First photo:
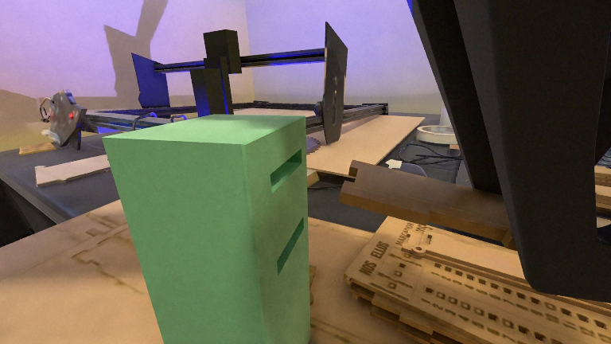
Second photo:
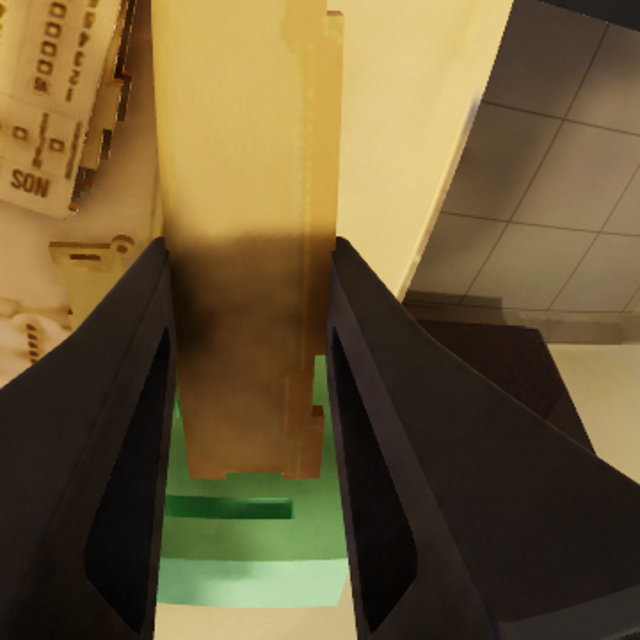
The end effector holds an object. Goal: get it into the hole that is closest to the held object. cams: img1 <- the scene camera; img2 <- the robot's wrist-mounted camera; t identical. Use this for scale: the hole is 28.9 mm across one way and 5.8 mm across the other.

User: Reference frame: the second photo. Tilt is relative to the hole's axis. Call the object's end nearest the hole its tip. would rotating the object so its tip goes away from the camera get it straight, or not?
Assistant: yes
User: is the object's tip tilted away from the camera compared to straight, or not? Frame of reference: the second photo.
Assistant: no
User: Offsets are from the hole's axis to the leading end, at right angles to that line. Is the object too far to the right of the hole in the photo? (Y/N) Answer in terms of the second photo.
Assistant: Y
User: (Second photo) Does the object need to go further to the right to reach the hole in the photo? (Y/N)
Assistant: N
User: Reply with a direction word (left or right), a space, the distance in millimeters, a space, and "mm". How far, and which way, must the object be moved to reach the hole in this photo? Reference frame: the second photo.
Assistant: left 5.8 mm
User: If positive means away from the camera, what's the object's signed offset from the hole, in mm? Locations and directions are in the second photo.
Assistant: -1.1 mm
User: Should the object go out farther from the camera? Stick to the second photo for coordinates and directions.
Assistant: Yes
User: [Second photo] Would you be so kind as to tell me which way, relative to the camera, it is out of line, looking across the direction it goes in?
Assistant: Toward the camera
